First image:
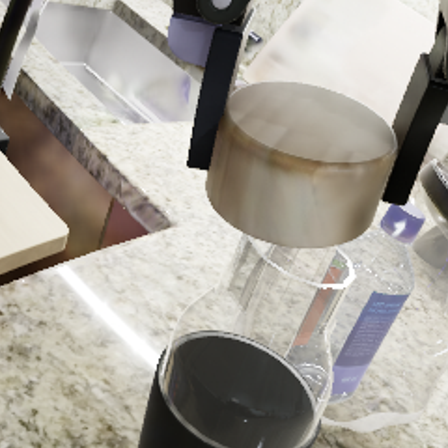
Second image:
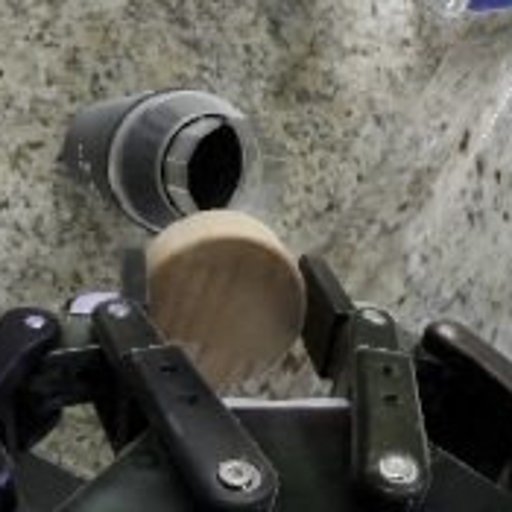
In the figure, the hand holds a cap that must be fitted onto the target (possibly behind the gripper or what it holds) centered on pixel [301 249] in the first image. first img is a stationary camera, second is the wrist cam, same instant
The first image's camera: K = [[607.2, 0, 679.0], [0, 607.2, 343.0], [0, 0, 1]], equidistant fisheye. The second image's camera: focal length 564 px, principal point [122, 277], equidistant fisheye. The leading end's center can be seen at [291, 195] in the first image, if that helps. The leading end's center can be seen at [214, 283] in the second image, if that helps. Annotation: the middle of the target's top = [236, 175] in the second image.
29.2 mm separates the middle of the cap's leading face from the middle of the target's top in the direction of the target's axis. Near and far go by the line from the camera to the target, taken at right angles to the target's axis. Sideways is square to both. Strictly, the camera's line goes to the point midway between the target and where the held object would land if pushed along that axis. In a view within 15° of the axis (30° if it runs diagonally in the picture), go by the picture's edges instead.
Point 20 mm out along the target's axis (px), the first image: [327, 200]
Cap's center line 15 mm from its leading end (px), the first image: [304, 146]
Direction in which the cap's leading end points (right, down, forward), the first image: [-0.52, 0.72, 0.46]
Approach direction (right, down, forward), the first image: [-0.62, 0.76, 0.21]
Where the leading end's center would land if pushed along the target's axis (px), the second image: [185, 261]
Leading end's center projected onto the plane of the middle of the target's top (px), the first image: [250, 282]
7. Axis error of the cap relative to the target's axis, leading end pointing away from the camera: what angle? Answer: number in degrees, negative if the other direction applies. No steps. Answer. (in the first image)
+11
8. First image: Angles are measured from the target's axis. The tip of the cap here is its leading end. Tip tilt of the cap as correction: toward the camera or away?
As correction, the tip should be tilted 11° toward the camera.
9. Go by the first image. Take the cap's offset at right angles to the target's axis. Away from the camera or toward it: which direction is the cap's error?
Toward the camera.
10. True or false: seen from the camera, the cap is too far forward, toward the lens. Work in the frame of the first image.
True
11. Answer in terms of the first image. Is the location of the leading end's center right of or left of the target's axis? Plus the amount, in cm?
1.08 cm left
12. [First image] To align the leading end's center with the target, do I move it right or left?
Right
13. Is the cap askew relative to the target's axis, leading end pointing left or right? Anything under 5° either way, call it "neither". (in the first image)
Right
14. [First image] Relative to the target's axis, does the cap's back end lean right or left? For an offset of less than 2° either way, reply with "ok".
Left
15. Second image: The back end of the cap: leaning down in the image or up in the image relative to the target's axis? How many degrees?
12° down
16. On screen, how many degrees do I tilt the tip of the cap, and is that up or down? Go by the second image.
12°, down
